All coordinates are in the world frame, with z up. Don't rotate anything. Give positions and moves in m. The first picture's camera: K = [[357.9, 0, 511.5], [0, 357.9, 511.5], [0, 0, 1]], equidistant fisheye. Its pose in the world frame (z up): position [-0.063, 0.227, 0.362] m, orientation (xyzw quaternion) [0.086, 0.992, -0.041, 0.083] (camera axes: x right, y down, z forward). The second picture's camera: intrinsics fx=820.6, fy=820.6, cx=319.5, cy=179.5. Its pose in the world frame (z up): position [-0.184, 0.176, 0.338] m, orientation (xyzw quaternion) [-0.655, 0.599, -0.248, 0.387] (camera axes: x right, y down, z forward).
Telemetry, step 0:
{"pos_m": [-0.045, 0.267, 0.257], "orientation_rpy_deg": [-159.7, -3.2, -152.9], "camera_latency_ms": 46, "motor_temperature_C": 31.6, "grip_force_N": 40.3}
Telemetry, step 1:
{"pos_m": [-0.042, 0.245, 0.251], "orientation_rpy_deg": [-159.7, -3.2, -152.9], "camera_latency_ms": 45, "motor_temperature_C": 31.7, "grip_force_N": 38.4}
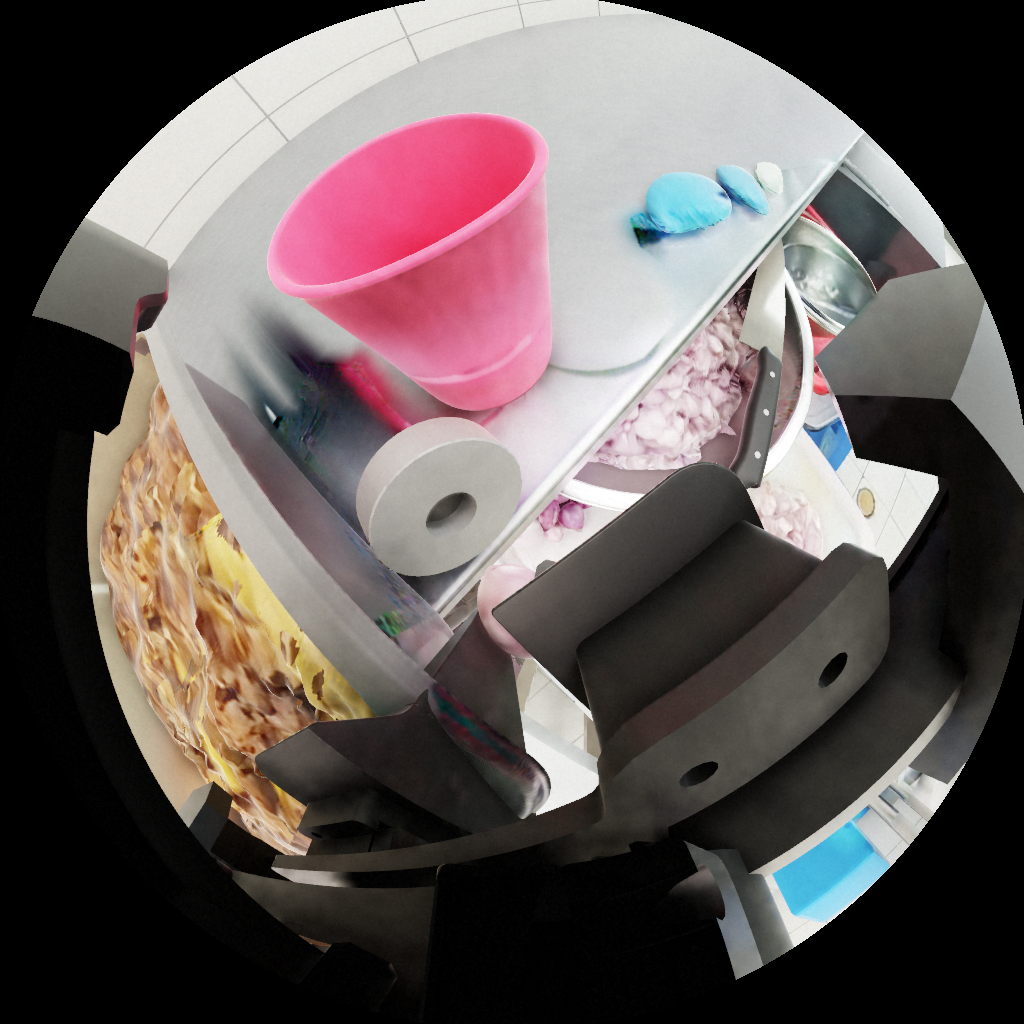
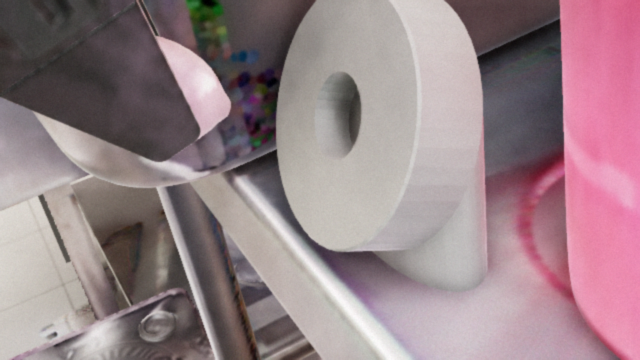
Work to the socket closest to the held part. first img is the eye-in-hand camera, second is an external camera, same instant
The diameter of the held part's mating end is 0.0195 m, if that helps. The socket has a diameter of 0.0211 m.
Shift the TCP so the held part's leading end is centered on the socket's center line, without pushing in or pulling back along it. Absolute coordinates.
[-0.042, 0.245, 0.251]
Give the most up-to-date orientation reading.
[-159.7, -3.2, -152.9]
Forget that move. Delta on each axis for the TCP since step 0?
[0.003, -0.022, -0.006]
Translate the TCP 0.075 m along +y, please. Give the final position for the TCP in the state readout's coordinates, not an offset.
[-0.042, 0.320, 0.251]
